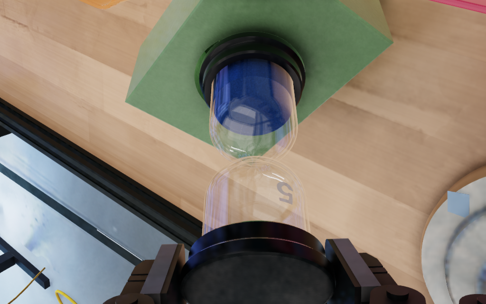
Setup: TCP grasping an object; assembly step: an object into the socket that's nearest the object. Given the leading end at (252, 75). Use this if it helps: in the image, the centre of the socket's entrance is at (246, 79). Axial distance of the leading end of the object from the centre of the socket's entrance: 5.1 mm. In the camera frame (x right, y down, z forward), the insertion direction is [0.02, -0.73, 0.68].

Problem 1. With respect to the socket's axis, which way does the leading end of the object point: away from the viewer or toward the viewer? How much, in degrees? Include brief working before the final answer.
Leading end at (252, 75)
50 mm back along its center line: (254, 161)
If it were straight, that would be at (251, 160)
The difference has a component of 0.5 px away from the viewer
At about 1.81 px/mm, that's 0.5 / 1.81 = 0.3 mm
Its back end leans asin(0.3 / 50) = 0° that way
=> 0 deg

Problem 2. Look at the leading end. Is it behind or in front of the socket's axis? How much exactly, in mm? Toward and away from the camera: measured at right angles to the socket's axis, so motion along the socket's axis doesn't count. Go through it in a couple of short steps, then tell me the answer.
Leading end at (252, 75), socket at (246, 79)
Gap along the axis ≈ 5.1 mm
Pushed straight in, it lands at (252, 68)
Its miss has a component of 11.6 px toward the viewer
Scale that way ≈ 1.77 px/mm
Offset = 11.6 / 1.77 = 6.6 mm
=> 6.6 mm in front

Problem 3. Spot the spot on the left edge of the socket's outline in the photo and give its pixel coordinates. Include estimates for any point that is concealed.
(194, 79)

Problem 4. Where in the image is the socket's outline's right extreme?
(299, 80)

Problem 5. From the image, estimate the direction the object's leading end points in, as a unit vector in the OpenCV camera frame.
[0.00, -0.74, 0.67]
